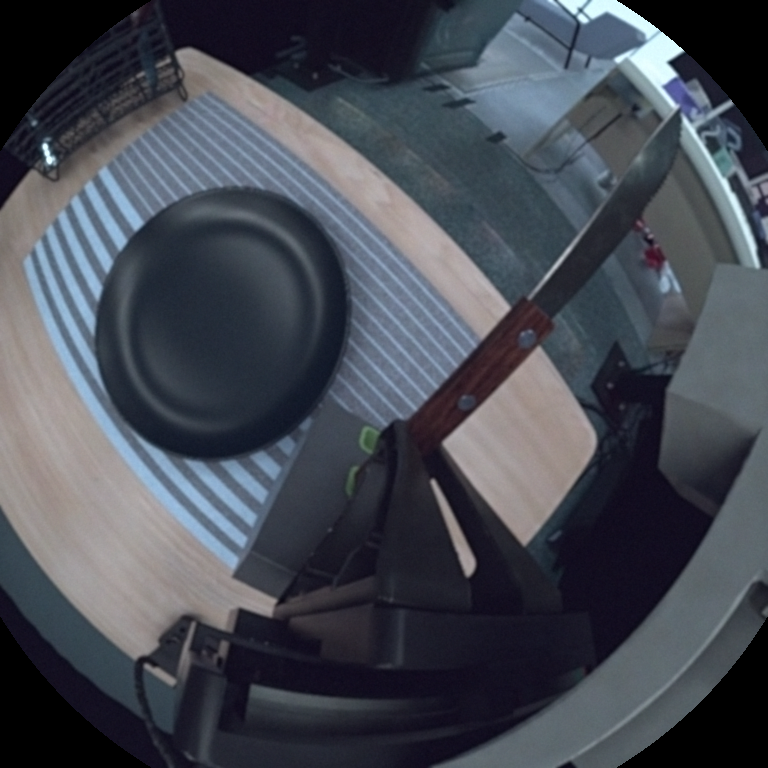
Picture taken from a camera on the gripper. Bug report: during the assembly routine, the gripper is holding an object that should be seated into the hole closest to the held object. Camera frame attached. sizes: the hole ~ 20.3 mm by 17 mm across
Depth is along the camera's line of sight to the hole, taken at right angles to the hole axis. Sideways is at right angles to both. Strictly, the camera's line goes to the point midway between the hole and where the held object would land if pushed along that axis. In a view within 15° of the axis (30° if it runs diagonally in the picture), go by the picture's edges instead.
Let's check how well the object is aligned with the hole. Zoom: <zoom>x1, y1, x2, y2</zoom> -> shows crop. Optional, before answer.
<zoom>270, 380, 450, 560</zoom>
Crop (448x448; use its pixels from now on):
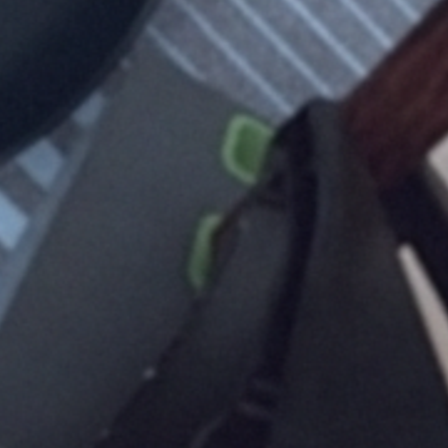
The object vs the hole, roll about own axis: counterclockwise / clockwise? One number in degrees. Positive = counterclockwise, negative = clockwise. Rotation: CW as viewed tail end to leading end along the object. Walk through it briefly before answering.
Across its leading end, its midline runs from (205, 252) to (274, 274)
Matched to the hole, that would run from (206, 245) to (273, 281)
So it's rolled about 13° counterclockwise
Final answer: 13
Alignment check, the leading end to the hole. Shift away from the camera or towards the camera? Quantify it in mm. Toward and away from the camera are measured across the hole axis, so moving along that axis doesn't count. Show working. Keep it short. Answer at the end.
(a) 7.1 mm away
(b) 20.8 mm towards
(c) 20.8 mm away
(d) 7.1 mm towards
Leading end at (240, 263), hole at (250, 273)
Gap along the axis ≈ 6.5 mm
Pushed straight in, it lands at (222, 282)
Its miss has a component of 26.2 px towards the camera
Scale that way ≈ 3.69 px/mm
Offset = 26.2 / 3.69 = 7.1 mm
Final answer: a
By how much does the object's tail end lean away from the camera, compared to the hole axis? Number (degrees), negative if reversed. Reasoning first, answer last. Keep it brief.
Leading end at (240, 263)
50 mm back along its center line: (421, 92)
If it were straight, that would be at (420, 75)
The difference has a component of 10.6 px towards the camera
At about 2.89 px/mm, that's 10.6 / 2.89 = 3.7 mm
Its tail end leans asin(3.7 / 50) = 4° that way, so its leading end points away from the camera
Final answer: -4
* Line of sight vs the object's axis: 43°
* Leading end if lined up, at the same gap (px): (269, 255)
